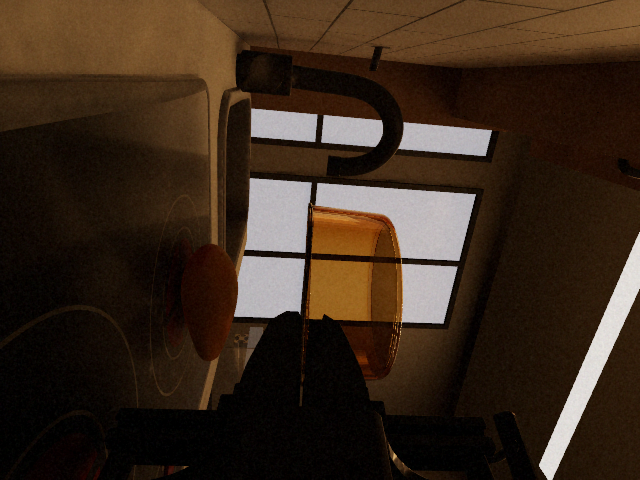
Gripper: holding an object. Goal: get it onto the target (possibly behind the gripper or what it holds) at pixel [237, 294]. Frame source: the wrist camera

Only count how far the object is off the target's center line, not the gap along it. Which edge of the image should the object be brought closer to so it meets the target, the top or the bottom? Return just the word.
bottom
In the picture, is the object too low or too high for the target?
It's too high in the picture.
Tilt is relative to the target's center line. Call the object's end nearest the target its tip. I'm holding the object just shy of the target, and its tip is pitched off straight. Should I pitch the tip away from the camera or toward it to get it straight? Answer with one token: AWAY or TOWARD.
TOWARD
